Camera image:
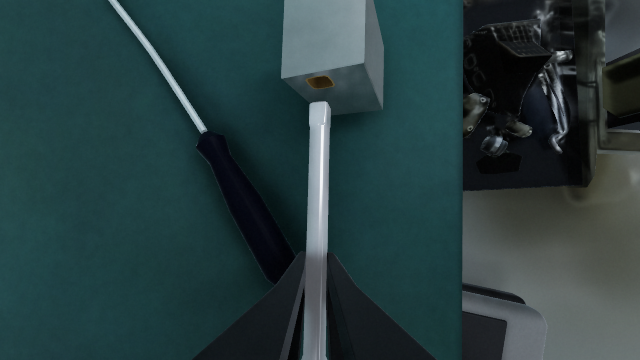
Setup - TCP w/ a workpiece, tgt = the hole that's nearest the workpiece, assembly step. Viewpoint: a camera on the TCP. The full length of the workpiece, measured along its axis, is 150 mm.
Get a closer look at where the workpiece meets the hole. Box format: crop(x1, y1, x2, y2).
crop(260, 60, 380, 180)
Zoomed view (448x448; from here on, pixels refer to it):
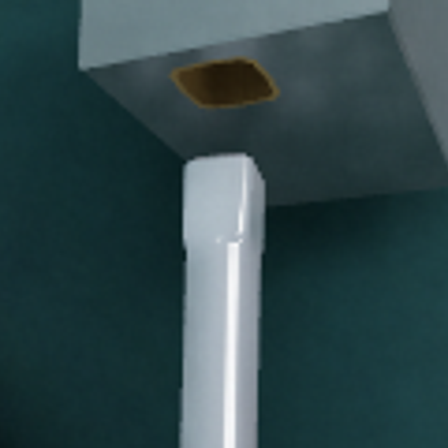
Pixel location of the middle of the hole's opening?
[225, 84]
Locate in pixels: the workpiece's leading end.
[225, 167]
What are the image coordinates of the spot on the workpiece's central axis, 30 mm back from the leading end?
[220, 380]
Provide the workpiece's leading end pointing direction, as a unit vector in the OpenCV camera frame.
[0.02, -0.99, 0.13]
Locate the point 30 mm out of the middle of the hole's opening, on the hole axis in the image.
[218, 314]
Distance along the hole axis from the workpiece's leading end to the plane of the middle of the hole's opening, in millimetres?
7.6 mm
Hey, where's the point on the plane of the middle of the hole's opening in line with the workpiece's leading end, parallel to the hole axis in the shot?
[227, 113]
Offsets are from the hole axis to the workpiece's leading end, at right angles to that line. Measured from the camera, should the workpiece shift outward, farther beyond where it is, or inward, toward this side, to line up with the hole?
Inward
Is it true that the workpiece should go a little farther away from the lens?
No
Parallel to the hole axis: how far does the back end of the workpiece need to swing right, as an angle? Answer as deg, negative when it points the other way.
0
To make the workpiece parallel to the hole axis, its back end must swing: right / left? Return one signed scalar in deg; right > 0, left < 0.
0
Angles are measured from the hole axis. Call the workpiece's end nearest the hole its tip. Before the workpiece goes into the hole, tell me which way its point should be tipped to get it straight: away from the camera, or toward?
Toward
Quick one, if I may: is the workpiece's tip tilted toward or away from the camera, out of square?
Away
